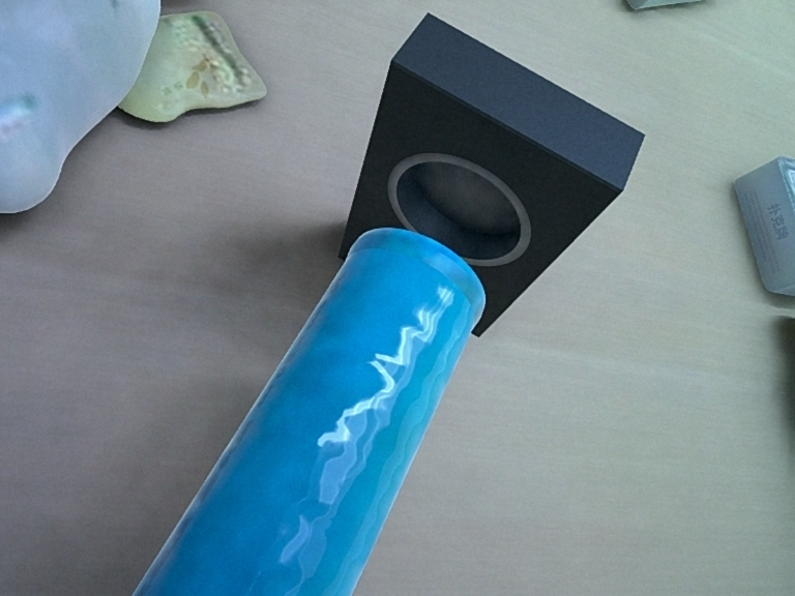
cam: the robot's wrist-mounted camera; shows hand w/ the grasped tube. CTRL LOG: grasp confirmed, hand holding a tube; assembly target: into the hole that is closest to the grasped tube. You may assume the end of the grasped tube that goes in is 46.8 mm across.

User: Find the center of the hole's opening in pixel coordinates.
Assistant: (456, 214)

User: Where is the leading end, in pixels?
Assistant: (418, 276)

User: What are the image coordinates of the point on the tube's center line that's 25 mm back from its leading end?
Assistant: (385, 337)

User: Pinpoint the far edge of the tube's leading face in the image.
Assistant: (401, 306)

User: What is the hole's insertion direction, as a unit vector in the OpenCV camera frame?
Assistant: [0.45, -0.77, 0.46]

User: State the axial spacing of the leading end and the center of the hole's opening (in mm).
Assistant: 35

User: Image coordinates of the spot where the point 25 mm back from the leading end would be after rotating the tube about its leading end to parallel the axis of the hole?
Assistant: (383, 338)

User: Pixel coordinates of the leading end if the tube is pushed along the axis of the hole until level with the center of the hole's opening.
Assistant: (461, 202)

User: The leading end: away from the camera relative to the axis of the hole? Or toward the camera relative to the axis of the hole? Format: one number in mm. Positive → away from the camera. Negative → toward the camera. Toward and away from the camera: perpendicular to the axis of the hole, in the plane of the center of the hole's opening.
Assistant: -7

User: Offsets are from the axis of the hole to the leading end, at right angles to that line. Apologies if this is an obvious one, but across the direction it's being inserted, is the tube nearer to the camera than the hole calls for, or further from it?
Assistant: nearer

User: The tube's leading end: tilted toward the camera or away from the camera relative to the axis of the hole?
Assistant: Away

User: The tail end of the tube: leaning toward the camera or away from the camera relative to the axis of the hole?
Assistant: Toward

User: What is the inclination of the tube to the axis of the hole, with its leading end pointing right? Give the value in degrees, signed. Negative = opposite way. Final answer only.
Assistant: -1

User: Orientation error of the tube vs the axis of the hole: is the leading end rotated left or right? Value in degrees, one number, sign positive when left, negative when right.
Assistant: +1
